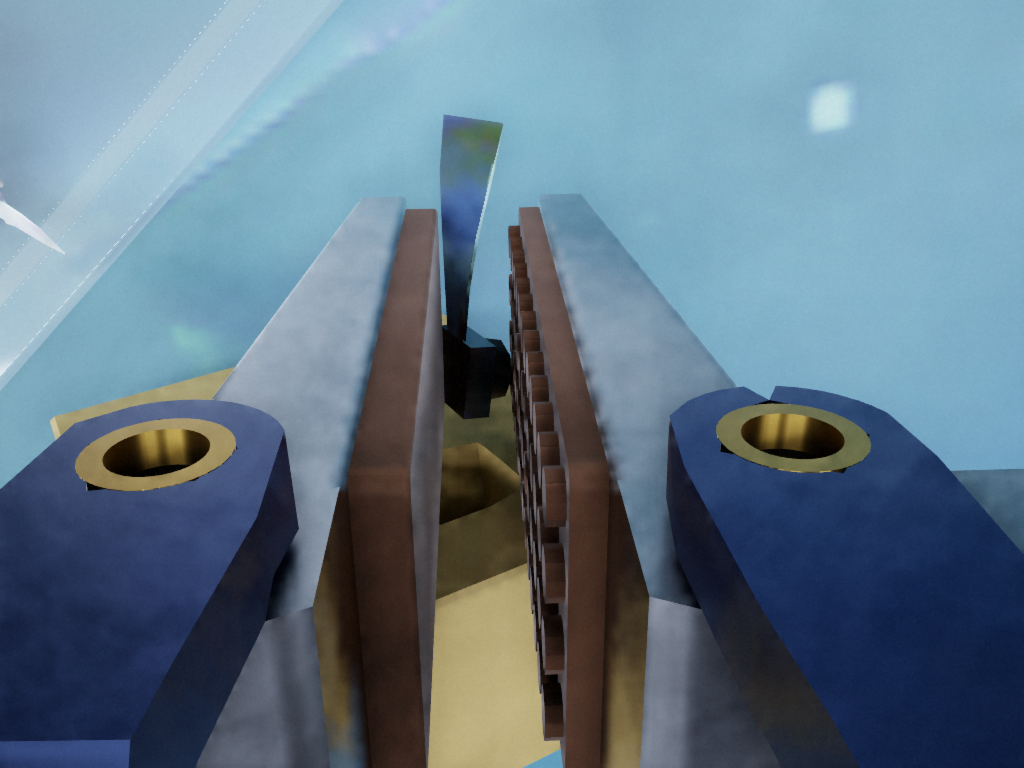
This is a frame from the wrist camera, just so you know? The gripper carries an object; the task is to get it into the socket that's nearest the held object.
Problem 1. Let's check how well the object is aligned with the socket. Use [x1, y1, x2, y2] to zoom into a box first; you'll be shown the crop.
[140, 70, 720, 650]
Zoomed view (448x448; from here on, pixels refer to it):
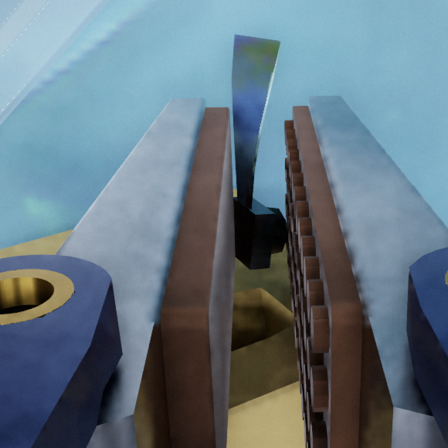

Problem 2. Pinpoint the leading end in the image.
[256, 258]

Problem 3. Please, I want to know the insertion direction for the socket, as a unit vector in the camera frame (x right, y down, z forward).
[0.09, 0.90, 0.43]

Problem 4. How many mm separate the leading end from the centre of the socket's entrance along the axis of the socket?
4 mm

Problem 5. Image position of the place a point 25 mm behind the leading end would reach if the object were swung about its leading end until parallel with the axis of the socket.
[234, 71]

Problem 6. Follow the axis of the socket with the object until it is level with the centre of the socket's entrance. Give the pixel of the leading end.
[259, 288]

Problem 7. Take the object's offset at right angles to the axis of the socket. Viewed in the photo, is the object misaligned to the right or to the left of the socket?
Right

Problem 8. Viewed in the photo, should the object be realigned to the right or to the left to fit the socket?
Left

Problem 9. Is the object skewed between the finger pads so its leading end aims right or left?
left

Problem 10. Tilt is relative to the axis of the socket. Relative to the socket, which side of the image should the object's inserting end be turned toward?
Right

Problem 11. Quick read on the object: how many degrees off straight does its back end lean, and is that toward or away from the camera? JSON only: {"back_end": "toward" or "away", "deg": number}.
{"back_end": "away", "deg": 3}

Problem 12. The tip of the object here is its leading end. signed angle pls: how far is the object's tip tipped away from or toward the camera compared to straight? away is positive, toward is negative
-3°

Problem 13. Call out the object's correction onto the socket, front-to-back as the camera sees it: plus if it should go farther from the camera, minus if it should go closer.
-7 mm

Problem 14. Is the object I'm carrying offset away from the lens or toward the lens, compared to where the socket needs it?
It's offset away from the lens.
